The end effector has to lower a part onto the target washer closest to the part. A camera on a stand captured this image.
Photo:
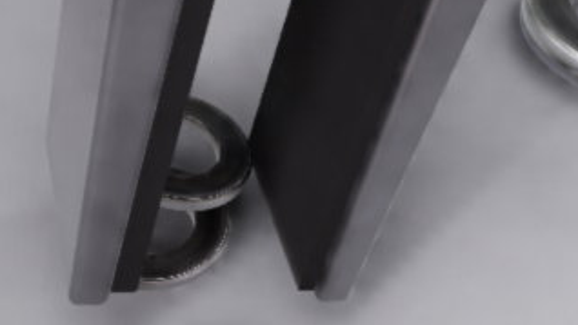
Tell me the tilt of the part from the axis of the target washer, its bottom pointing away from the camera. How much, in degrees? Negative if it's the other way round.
0
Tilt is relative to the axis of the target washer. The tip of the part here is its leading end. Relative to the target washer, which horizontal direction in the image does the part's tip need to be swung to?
Right
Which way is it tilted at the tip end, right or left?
left
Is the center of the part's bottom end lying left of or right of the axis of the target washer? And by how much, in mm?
Right, 2.5 mm
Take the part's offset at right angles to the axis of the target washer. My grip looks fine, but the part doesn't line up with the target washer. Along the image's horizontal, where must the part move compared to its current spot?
To the left of it.
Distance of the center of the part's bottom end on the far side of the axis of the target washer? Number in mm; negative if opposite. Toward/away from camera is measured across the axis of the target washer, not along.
7.8
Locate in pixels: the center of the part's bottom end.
(176, 154)
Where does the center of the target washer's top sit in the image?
(153, 220)
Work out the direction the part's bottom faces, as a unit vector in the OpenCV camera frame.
[-0.38, 0.69, 0.62]
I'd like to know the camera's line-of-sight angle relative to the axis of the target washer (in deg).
40°
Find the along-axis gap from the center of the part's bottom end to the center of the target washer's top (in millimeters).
4.3 mm
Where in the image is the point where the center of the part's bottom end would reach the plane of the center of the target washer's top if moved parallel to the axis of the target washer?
(175, 176)
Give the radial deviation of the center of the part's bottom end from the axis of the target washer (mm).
8.2 mm
